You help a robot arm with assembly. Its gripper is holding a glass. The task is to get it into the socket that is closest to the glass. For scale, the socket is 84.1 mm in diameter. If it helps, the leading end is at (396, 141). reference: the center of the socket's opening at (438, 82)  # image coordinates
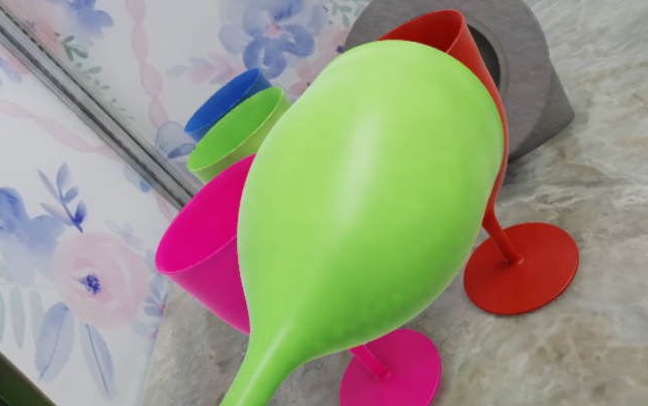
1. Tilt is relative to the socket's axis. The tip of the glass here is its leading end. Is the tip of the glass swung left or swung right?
It's swung right.
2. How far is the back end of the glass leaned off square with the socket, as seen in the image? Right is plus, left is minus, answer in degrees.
-5.7°
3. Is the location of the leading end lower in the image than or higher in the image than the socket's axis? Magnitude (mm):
lower, 4.4 mm
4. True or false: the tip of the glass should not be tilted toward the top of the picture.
True
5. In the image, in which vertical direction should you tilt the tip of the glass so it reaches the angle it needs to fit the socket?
Down
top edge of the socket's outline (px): (442, 19)
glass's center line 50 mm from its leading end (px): (358, 209)
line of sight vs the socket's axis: 7.7°
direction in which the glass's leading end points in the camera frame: [0.37, -0.54, 0.76]
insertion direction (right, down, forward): [0.28, -0.33, 0.90]
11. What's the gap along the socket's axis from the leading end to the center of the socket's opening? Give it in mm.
Hard to tell from nearly end-on: roughly 146 to 185 mm. A side view would help.
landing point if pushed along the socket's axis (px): (433, 88)
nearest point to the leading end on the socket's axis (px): (404, 131)
